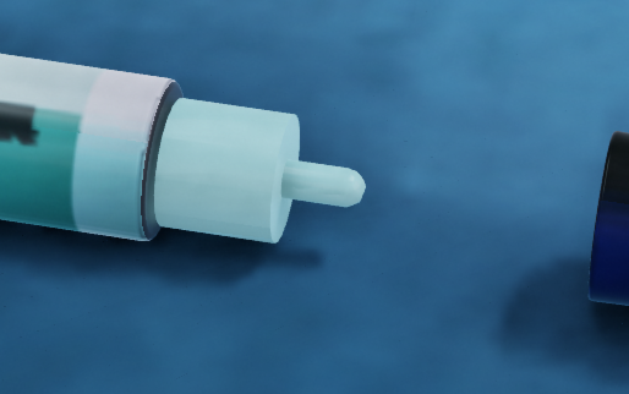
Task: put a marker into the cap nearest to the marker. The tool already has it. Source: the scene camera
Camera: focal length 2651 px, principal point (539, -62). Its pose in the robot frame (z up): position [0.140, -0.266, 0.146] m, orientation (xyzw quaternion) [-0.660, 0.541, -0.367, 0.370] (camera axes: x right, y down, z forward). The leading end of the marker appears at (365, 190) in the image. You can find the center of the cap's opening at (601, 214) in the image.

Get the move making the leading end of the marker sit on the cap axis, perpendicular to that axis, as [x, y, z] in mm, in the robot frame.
[-0.4, 0.0, 1.5]
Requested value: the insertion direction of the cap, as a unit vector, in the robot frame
[0.00, -1.00, 0.00]
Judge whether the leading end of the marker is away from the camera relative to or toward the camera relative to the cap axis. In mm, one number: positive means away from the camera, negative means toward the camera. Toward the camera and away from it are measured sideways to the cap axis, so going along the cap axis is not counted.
1.1
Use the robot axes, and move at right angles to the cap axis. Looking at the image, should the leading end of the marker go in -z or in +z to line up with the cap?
+z
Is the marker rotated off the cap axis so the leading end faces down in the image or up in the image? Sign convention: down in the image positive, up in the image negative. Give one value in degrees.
-0.2
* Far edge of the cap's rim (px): (605, 215)
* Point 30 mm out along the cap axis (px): (293, 168)
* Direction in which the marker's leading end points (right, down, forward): [0.99, 0.14, -0.09]
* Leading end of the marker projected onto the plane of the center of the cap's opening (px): (600, 226)
